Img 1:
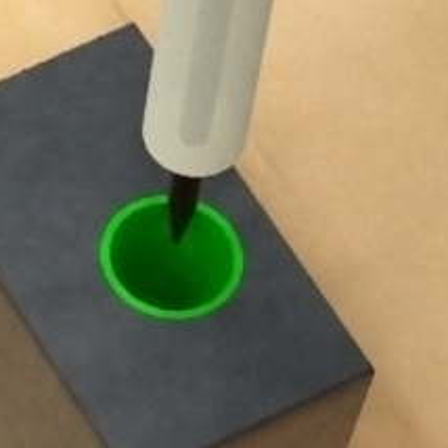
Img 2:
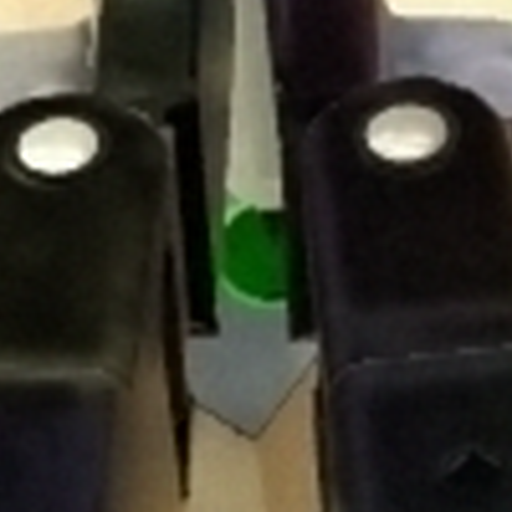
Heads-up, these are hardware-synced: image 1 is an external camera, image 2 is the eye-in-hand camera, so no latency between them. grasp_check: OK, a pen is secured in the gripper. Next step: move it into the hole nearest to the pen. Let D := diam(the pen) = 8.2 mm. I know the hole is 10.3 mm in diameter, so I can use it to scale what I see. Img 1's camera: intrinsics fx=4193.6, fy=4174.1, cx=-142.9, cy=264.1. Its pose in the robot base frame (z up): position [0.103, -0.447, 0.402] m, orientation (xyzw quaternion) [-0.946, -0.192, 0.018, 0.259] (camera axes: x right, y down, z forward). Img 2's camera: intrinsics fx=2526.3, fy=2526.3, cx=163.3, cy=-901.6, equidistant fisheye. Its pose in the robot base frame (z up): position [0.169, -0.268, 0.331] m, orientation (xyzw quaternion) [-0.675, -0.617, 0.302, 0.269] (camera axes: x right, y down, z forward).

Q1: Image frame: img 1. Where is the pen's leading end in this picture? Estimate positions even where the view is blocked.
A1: [176, 239]
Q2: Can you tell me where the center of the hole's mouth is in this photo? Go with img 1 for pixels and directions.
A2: [171, 256]
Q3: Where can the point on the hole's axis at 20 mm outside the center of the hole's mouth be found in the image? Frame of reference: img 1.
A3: [205, 129]
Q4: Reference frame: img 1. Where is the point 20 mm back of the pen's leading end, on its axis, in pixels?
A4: [198, 105]
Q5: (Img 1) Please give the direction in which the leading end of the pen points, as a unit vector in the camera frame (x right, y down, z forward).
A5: [-0.02, 0.52, 0.85]
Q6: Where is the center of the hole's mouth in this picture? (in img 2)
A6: [273, 250]
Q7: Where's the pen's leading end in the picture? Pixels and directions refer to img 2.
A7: [275, 241]
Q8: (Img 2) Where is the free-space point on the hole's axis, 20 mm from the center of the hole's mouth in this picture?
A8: [263, 168]
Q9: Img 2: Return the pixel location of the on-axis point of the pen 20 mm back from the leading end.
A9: [267, 147]
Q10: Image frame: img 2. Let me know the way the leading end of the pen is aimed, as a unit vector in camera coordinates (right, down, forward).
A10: [0.07, 0.77, 0.63]
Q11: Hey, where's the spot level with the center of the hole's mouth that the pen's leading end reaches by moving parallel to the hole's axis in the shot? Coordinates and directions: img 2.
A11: [276, 249]
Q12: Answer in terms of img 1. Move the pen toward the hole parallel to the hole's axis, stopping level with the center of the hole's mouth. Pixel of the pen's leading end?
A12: [172, 253]
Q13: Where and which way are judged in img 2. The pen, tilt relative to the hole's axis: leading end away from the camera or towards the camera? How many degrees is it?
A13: 3° towards
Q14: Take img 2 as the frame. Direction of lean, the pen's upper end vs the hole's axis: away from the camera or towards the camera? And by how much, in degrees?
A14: 3° away
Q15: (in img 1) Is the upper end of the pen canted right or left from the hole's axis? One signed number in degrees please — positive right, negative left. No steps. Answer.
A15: -3
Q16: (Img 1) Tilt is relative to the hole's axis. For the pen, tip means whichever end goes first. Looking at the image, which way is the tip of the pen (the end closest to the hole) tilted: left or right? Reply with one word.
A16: right
